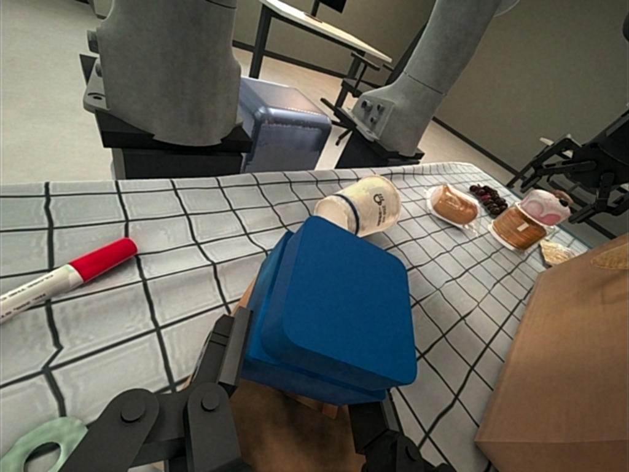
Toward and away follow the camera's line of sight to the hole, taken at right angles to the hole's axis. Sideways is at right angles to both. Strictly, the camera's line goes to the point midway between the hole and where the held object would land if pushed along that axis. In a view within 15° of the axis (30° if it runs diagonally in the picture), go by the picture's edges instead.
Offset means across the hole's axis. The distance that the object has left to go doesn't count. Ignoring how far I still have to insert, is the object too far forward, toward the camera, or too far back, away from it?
It's too far forward.
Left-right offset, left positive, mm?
5.0 mm
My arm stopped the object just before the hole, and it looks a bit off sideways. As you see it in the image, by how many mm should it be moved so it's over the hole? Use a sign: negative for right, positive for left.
-5.0 mm
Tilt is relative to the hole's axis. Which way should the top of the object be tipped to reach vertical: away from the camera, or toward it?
away
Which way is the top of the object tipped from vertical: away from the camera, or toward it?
toward
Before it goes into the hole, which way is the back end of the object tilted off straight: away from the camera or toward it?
The back end is tilted 3° toward the camera.
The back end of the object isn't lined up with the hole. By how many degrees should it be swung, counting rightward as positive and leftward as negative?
-12°
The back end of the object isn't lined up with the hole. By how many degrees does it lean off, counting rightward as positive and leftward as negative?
+12°
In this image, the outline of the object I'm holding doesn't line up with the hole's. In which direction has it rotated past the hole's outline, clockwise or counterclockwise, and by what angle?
Counterclockwise, 12°.
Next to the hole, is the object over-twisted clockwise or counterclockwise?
counterclockwise
